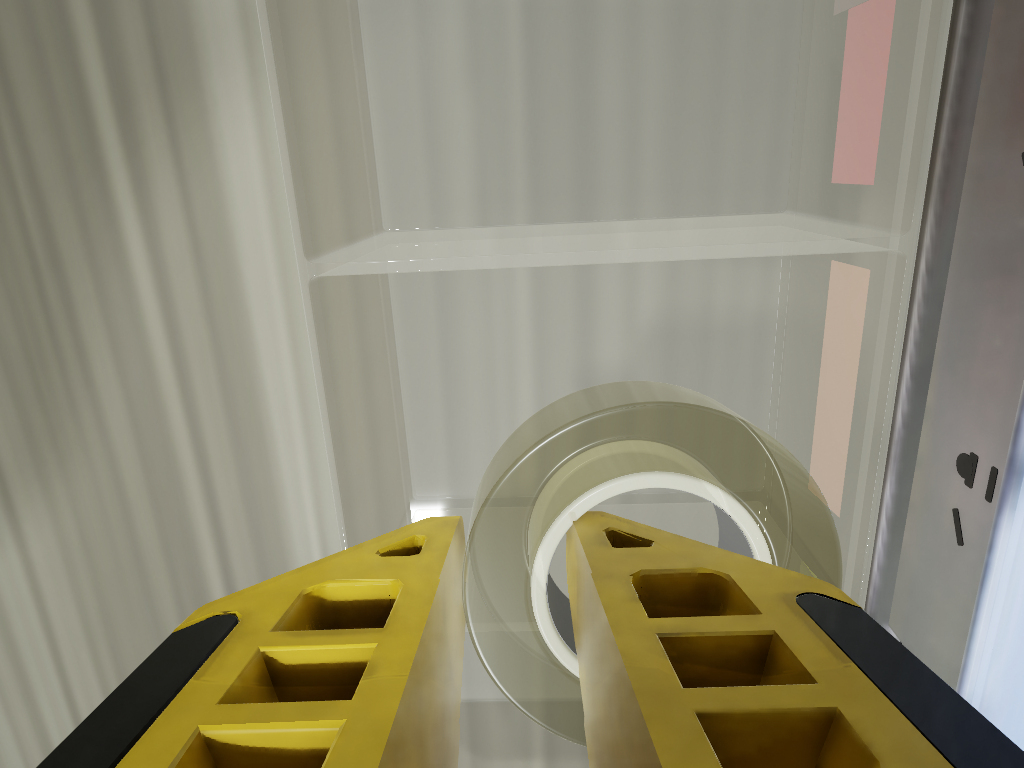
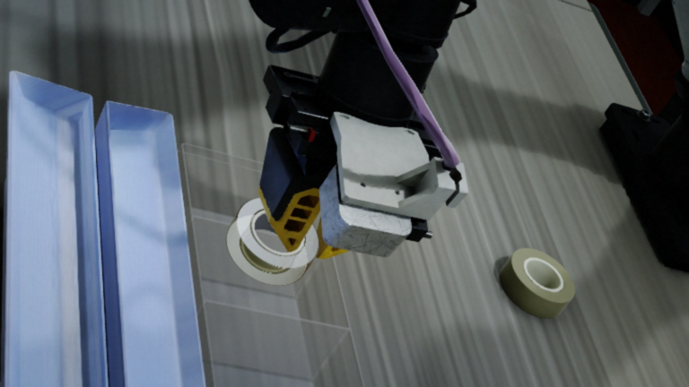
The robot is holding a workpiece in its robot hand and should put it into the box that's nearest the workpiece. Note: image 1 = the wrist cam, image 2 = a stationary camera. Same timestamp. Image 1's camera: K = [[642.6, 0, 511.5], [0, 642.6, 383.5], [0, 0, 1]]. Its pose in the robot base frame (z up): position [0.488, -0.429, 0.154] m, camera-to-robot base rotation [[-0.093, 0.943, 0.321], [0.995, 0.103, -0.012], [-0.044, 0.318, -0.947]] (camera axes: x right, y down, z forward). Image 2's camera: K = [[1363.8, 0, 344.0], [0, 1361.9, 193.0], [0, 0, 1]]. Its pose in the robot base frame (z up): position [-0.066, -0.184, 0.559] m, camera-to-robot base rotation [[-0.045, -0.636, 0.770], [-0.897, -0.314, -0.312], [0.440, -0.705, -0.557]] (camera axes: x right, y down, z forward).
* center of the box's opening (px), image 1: [600, 460]
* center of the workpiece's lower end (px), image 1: [629, 538]
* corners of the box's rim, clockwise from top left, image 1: [305, 275], [909, 248], [857, 619], [358, 626]
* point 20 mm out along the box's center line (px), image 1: [613, 520]
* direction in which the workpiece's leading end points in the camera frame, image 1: [0.00, -0.18, 0.98]
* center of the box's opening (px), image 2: [270, 272]
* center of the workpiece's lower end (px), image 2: [267, 249]
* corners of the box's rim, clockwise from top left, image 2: [192, 216], [330, 248], [349, 328], [203, 298]
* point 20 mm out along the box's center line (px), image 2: [284, 249]
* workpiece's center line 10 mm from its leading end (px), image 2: [273, 239]
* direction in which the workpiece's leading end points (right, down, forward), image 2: [-0.41, 0.61, 0.67]
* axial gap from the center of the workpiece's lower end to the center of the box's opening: 7.5 mm
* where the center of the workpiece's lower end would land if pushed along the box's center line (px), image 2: [262, 257]
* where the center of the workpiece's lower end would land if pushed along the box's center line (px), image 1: [624, 515]
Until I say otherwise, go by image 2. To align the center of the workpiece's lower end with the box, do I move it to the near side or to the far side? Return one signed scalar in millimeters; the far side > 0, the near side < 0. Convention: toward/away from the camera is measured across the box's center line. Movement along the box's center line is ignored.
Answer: -7.6
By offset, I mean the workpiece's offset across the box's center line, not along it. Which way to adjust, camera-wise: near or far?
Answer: Near.
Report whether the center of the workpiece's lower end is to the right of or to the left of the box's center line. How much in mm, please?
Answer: 8.8 mm left
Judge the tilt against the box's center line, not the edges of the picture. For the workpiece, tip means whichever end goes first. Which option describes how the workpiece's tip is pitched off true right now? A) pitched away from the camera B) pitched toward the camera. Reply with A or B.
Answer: A
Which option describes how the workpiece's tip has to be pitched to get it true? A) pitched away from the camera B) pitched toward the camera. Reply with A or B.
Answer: B
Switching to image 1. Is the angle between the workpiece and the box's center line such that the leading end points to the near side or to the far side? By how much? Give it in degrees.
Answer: 7° to the far side
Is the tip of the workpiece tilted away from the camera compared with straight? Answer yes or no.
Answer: yes
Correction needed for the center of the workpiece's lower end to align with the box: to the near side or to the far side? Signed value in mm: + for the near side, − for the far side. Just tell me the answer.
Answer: 11.4
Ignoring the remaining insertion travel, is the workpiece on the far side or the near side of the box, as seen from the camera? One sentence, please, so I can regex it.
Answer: It is on the far side.
